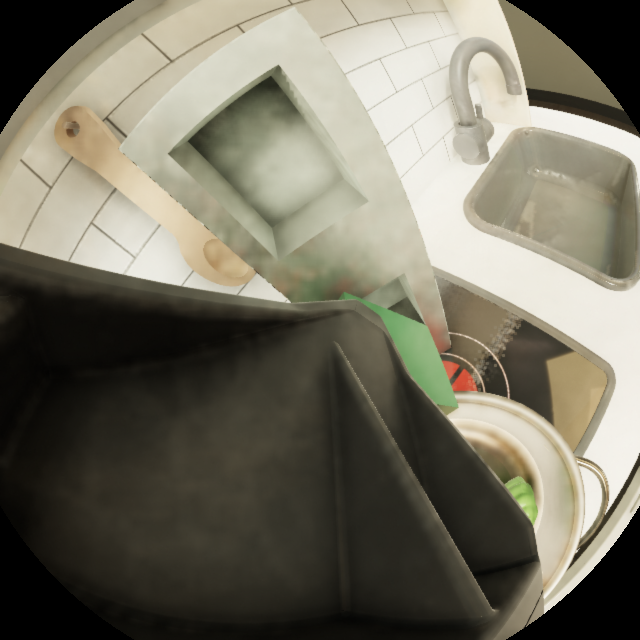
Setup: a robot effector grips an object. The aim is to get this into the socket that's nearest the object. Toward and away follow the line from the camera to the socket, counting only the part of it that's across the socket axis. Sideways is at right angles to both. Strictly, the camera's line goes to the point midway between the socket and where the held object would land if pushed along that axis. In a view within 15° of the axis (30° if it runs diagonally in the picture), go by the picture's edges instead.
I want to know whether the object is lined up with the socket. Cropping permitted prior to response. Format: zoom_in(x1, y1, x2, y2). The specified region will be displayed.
zoom_in(200, 160, 460, 420)
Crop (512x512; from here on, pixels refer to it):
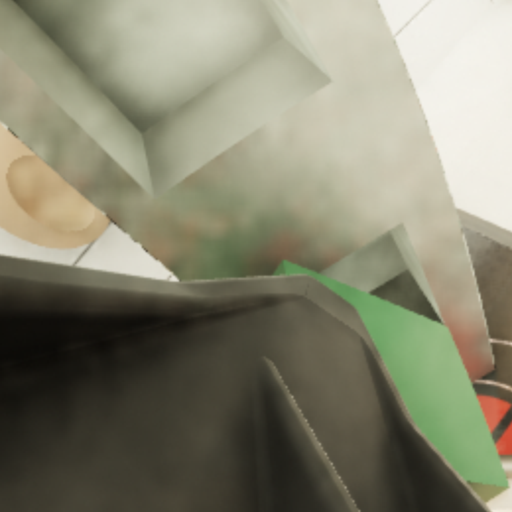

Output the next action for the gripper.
Tilt the object's rear end 9 deg to the right and 10 deg further from the camera, pivoting on its leading end. Turn it 32 deg clockwise, as seen from its rear end. Shift the object 8.4 mm to the right and 10.3 mm further from the camera. Then push it straight in.
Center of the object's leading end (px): (335, 342)
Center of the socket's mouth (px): (367, 318)
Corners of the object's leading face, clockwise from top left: (283, 259), (447, 326), (371, 401), (217, 357)
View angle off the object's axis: 48 deg
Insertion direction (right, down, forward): [-0.24, -0.73, 0.64]
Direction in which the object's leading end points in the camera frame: [-0.03, -0.69, 0.73]
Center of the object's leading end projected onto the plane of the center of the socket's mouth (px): (320, 311)
